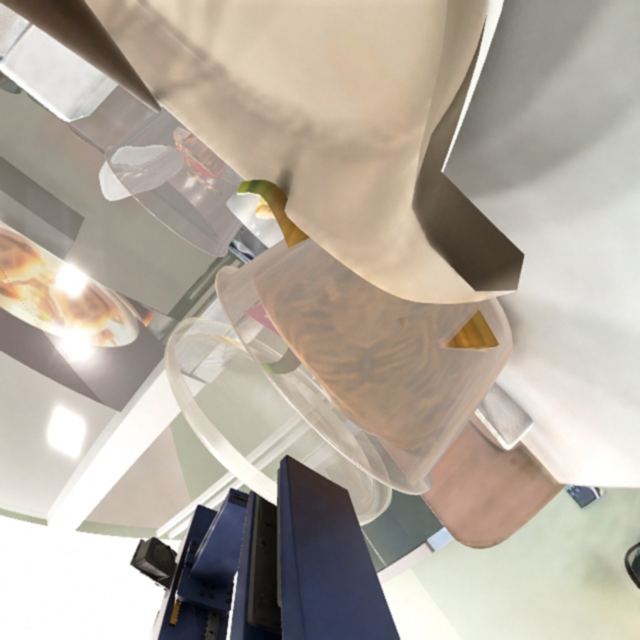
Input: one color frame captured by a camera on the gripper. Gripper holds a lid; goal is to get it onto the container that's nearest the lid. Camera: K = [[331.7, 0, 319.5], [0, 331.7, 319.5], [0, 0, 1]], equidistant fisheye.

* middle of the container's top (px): (329, 375)
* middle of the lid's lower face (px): (292, 405)
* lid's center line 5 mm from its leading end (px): (286, 413)
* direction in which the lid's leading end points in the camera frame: [0.65, -0.76, -0.09]
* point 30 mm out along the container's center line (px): (281, 419)
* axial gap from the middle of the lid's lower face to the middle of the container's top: 25.6 mm
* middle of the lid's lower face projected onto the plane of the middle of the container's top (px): (331, 370)
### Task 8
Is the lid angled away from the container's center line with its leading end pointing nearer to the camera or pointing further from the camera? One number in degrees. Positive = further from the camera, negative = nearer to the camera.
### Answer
-0.3
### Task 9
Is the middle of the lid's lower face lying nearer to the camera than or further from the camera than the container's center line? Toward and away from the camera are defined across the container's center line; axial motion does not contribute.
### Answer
further
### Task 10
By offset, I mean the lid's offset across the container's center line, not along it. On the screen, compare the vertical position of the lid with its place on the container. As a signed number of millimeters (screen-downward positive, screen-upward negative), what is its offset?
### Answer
-1.2 mm
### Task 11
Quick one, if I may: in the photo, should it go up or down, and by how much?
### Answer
Down, 1.2 mm
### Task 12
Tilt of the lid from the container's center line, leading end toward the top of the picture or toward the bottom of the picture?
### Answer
up
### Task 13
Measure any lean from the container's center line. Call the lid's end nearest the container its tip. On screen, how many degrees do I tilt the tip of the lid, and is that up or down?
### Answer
5.1°, down
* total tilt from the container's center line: 5.2°
